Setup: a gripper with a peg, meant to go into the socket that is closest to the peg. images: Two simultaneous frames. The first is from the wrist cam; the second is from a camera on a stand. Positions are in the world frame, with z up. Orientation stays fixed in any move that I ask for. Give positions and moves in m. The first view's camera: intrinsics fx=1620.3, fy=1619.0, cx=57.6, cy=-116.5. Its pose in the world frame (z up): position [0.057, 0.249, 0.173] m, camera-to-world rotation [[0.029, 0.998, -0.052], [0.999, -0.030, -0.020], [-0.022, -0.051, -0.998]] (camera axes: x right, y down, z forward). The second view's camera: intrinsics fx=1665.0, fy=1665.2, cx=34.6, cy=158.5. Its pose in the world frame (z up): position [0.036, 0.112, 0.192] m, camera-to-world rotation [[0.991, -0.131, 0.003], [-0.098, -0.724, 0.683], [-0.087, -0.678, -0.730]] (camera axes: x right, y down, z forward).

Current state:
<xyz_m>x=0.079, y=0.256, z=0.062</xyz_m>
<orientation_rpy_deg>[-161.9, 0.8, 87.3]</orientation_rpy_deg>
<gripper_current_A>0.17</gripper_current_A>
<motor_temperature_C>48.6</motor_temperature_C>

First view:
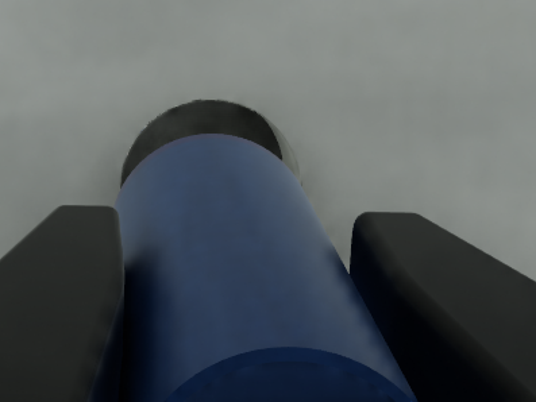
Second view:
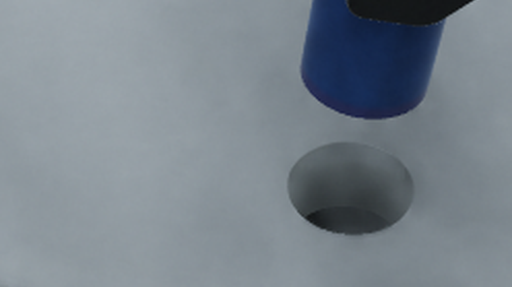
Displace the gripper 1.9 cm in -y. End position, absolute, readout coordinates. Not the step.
x=0.079, y=0.237, z=0.062
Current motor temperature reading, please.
48.6 C
